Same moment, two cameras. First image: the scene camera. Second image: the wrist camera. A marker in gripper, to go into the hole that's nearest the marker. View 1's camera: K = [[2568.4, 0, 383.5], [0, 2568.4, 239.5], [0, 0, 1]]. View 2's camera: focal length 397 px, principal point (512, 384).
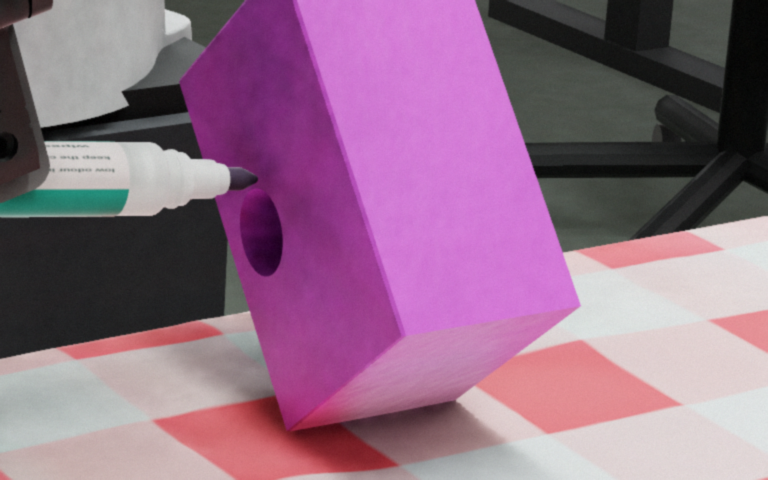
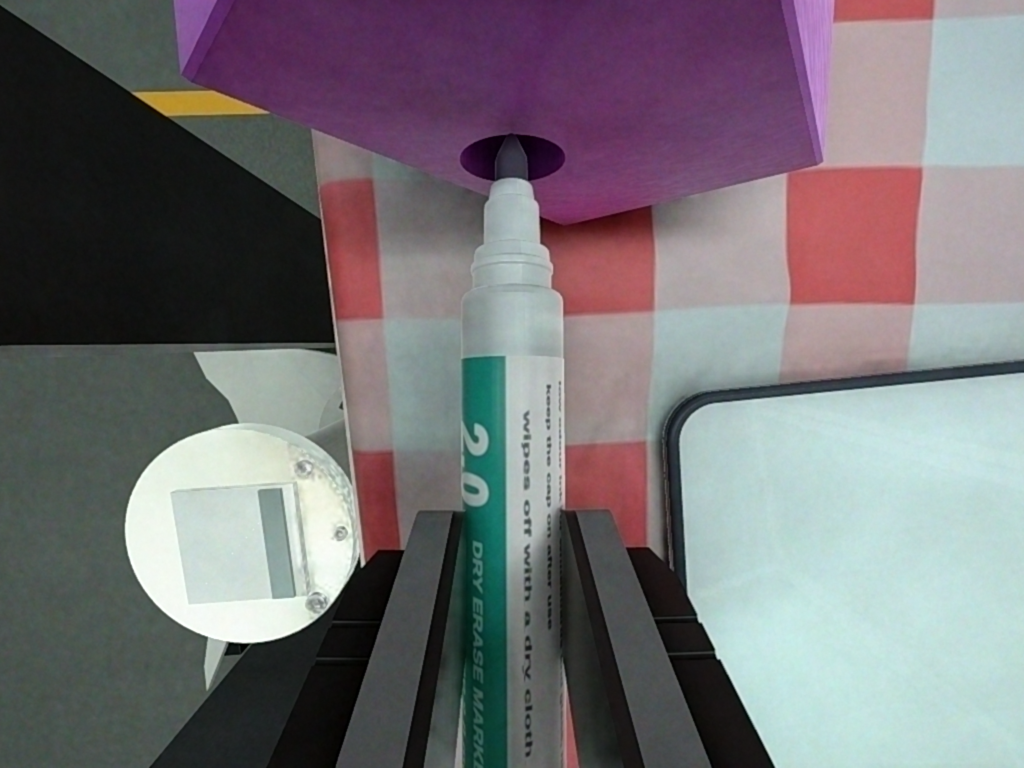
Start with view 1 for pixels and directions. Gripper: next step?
Swing the marker's back end 6.4° toward the bottom of the picture, pivoting on its leading end. Shift the marker 12.2 mm toward the bottom of the picture and 4.4 mm further from the camera. Then slide it straight in.
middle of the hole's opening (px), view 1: (261, 232)
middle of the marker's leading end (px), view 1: (256, 179)
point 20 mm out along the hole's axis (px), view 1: (182, 243)
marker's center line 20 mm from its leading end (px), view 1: (178, 179)
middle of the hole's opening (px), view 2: (512, 161)
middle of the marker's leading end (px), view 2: (511, 135)
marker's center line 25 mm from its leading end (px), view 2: (512, 290)
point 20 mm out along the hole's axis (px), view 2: (513, 267)
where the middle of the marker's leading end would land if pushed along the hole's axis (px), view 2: (511, 125)
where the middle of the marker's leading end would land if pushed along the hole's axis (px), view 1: (262, 178)
